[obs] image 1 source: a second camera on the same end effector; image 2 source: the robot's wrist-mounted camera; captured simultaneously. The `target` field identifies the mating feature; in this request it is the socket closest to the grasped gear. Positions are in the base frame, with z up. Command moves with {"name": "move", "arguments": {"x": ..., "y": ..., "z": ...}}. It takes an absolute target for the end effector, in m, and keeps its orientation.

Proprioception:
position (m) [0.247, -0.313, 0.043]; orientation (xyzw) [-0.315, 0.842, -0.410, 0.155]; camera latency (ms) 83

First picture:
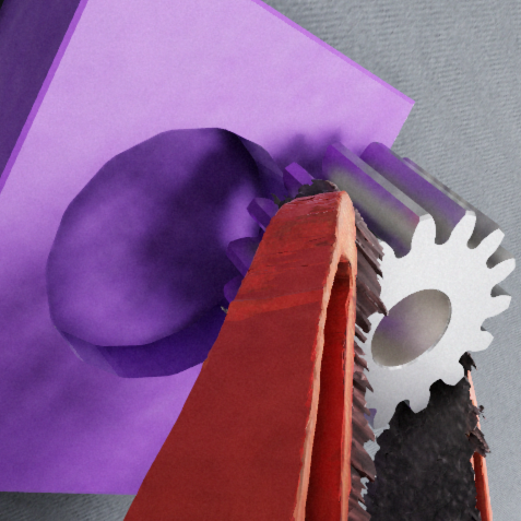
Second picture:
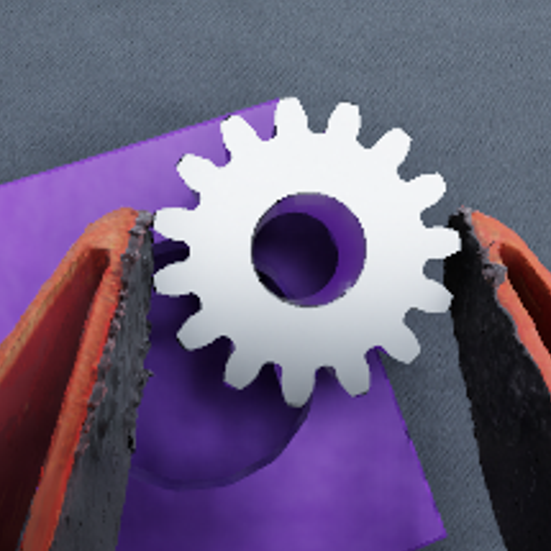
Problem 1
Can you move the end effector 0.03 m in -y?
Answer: {"name": "move", "arguments": {"x": 0.247, "y": -0.343, "z": 0.043}}

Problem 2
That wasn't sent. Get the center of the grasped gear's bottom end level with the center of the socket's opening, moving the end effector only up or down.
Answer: {"name": "move", "arguments": {"x": 0.247, "y": -0.313, "z": 0.037}}
